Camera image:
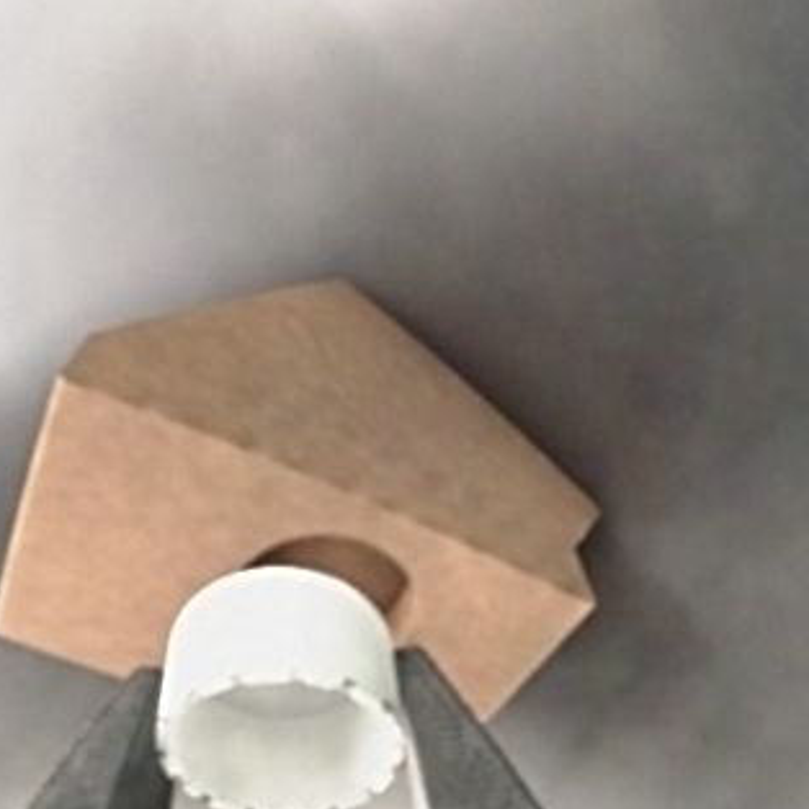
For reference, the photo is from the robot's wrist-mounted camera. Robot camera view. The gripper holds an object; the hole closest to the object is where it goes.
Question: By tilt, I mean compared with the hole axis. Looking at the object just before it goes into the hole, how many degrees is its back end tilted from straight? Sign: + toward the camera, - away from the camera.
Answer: -3°
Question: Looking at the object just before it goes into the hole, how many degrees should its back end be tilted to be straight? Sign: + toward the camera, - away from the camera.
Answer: +3°
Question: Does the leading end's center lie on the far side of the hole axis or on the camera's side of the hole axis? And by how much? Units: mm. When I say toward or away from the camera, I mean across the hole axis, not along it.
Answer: camera's side, 10.0 mm
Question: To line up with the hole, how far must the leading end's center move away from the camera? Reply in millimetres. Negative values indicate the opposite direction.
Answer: 10.0
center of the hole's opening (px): (323, 611)
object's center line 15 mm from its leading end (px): (280, 733)
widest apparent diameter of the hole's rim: 188 px
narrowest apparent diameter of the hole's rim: 142 px
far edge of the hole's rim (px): (319, 676)
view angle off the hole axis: 41°
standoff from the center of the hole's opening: 19.4 mm
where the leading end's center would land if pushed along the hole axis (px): (288, 561)
